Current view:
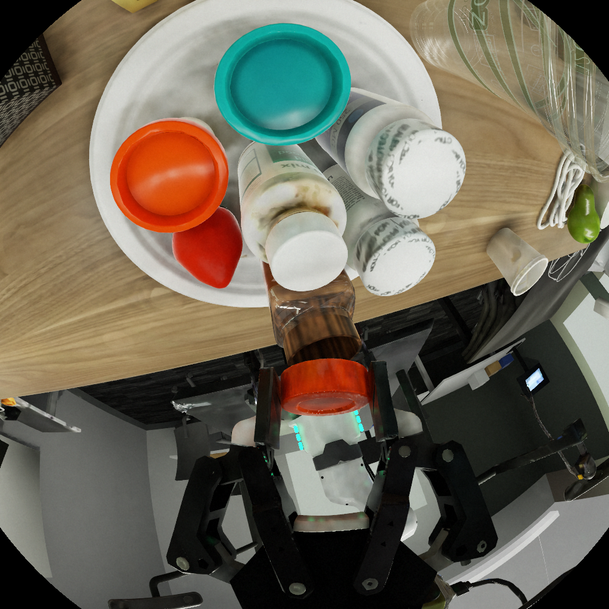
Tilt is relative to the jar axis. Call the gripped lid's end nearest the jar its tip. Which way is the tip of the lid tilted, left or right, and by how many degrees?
Right, 13 degrees
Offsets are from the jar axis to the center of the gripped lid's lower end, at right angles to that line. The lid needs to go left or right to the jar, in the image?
Right
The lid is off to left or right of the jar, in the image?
Left
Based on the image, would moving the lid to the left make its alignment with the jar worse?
Yes
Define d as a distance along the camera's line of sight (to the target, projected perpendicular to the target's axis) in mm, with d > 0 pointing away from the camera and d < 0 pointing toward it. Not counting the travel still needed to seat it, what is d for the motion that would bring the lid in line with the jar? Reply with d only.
-11.2
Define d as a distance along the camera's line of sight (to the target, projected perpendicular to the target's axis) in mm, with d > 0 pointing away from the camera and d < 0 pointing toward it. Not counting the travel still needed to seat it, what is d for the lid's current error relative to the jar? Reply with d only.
11.2
